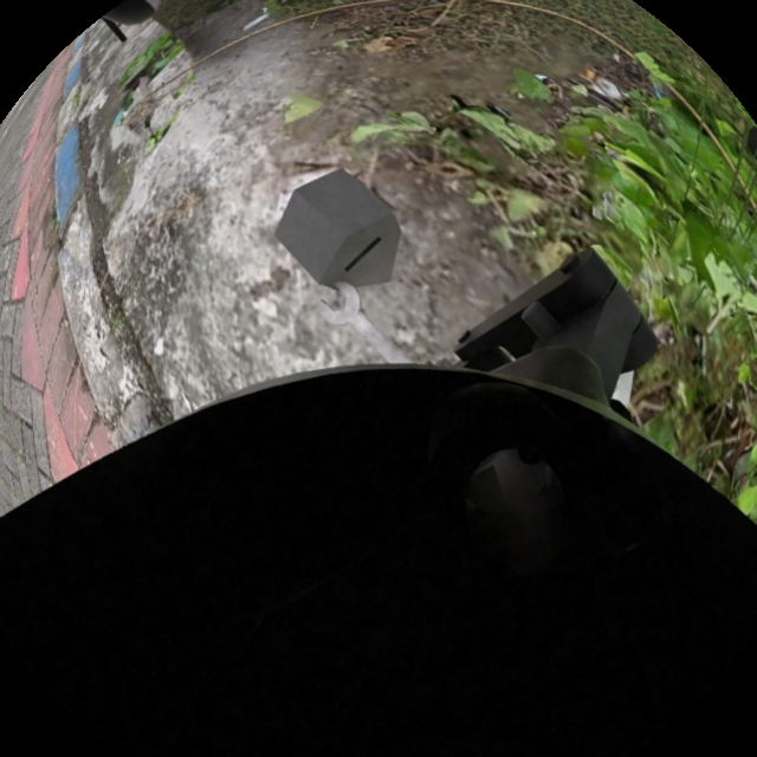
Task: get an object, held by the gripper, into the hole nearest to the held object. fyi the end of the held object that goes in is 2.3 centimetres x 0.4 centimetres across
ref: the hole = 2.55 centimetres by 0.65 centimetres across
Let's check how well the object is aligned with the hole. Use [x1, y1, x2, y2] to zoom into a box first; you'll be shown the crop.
[250, 190, 430, 370]
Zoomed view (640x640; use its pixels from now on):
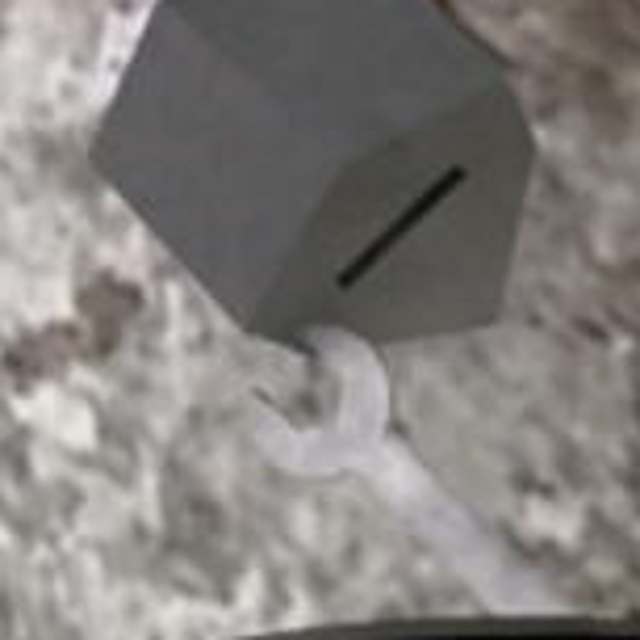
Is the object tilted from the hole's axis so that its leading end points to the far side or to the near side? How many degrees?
Far side, 3°
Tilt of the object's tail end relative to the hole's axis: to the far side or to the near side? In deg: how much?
Near side, 3°
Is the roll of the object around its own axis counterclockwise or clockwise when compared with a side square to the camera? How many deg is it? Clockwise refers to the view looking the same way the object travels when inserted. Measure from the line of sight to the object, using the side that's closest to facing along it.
Counterclockwise, 12°
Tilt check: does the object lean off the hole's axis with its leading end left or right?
Left
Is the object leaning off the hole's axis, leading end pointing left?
Yes
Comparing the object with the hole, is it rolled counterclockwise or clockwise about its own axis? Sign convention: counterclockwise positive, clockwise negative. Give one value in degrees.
3
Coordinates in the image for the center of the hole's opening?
(400, 227)
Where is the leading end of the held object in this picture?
(276, 359)
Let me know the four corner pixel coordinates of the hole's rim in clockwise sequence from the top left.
(331, 282), (458, 161), (467, 175), (345, 291)
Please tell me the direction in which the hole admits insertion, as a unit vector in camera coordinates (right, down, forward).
[-0.66, -0.75, 0.05]
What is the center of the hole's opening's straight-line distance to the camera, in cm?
16.8 cm
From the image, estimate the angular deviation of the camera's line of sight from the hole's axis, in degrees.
68°
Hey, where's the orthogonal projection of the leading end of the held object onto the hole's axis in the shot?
(405, 232)
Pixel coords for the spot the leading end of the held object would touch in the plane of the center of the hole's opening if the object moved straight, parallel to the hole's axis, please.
(272, 354)
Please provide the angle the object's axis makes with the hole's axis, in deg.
5°
